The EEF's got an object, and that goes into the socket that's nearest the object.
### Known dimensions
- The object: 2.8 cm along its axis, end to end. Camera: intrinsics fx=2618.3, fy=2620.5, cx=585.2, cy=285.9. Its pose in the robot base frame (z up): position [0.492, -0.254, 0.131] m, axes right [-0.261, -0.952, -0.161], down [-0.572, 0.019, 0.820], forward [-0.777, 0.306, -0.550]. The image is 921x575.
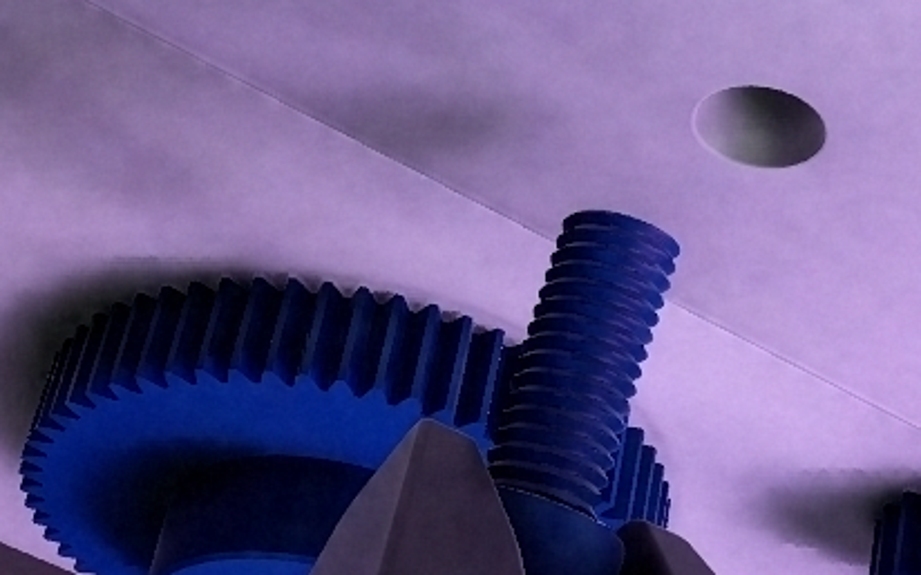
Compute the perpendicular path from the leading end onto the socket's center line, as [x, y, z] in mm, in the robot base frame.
[-3.2, -7.3, 0.0]
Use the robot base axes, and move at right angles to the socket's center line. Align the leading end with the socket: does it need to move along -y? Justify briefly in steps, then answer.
Move right ≈ 7.9 mm, along [-0.33, -0.94, 0.00]
Move farther from the camera ≈ 0.6 mm, along [-0.94, 0.33, 0.00]
y: 7.9 × -0.94 + 0.6 × 0.33 = -7.2 mm
Final answer: yes
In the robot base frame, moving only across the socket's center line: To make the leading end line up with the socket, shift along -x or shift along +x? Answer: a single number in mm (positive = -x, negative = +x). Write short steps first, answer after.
Move right ≈ 7.9 mm, along [-0.33, -0.94, 0.00]
Move farther from the camera ≈ 0.6 mm, along [-0.94, 0.33, 0.00]
x: 7.9 × -0.33 + 0.6 × -0.94 = -3.2 mm
Final answer: 3.2
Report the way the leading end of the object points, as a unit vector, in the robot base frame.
[0.20, -0.20, -0.96]
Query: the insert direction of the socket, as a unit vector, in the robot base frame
[0.00, 0.00, -1.00]
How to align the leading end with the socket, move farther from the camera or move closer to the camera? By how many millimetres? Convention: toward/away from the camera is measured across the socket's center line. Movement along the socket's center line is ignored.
farther, 0.6 mm
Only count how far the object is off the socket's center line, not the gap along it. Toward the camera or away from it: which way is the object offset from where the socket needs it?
Toward
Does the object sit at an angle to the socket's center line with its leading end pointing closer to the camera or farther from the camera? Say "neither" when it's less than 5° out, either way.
closer
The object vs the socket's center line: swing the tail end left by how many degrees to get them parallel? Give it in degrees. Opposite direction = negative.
-7
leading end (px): [622, 234]
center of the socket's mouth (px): [759, 129]
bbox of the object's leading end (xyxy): [564, 206, 680, 261]
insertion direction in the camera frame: [0.16, -0.82, 0.55]
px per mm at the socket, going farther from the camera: 8.8
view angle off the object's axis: 70°
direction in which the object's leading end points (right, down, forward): [0.30, -0.90, 0.31]
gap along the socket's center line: 11.1 mm
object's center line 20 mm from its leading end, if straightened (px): [573, 493]
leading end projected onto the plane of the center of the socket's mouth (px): [647, 104]
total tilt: 16°
